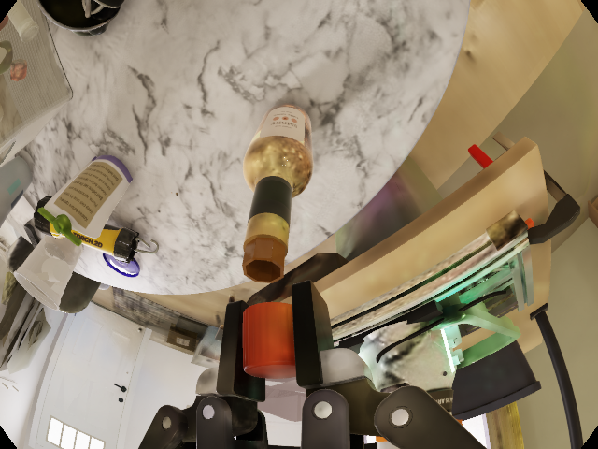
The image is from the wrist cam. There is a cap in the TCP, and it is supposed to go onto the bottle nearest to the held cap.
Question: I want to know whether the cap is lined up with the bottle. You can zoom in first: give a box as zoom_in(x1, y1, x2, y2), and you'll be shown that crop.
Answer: zoom_in(200, 210, 380, 390)
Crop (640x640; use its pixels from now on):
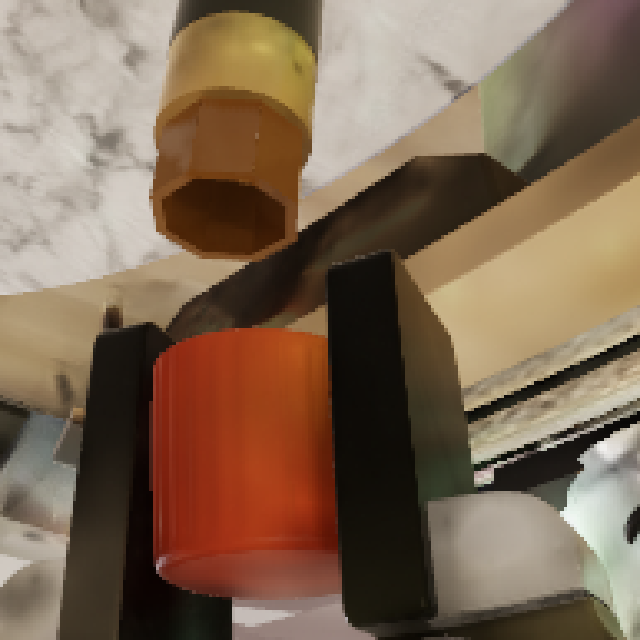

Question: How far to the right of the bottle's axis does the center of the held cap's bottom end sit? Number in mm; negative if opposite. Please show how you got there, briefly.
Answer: Leading end at (265, 379), bottle at (225, 219)
Gap along the axis ≈ 21.5 mm
Pushed straight on, it lands at (277, 217)
Its miss has a component of 51.0 px to the right
Scale that way ≈ 8.39 px/mm
Offset = 51.0 / 8.39 = 6.1 mm
Answer: +6.1

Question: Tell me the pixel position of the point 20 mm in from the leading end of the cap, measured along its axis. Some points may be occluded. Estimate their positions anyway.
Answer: (265, 563)

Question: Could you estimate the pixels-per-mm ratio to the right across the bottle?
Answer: 8.3

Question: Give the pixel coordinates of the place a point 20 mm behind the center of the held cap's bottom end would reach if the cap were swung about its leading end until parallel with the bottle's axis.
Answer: (253, 562)
